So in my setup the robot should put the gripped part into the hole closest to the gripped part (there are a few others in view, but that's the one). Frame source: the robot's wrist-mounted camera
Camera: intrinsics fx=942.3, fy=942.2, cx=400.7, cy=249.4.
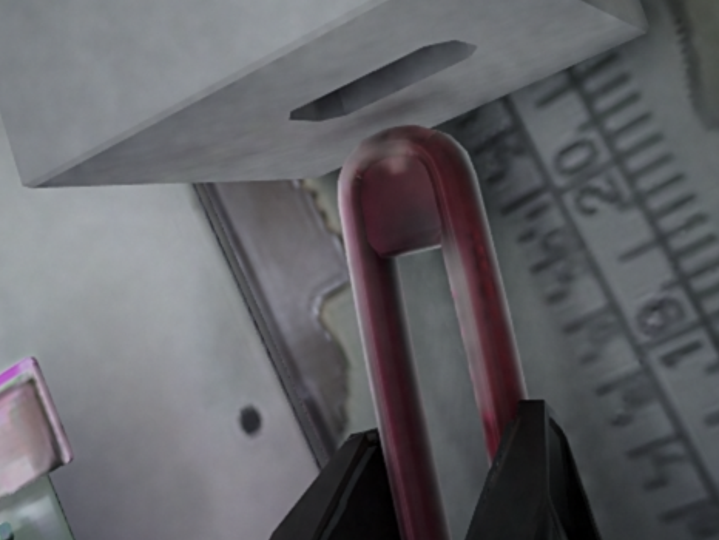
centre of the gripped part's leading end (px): (395, 129)
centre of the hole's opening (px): (381, 83)
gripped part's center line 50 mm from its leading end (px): (467, 500)
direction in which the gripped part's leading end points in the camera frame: [-0.19, -0.98, 0.07]
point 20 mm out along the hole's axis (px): (435, 244)
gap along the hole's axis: 2 mm
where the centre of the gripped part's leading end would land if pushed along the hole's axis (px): (389, 112)
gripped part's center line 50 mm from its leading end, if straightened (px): (514, 488)
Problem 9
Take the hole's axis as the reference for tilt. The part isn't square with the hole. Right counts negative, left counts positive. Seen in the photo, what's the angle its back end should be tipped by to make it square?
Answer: -7°
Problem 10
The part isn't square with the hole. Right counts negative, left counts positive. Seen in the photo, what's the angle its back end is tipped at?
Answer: 7°
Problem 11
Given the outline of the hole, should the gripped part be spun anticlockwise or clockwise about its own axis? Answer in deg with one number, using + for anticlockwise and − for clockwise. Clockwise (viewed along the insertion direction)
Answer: 5
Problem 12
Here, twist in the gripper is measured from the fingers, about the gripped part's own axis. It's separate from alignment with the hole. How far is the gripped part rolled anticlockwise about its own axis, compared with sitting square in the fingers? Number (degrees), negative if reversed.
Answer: -7
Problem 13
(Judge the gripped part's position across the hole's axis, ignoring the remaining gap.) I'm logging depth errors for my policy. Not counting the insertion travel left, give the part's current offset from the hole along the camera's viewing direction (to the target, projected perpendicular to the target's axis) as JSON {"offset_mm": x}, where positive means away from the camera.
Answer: {"offset_mm": 16}
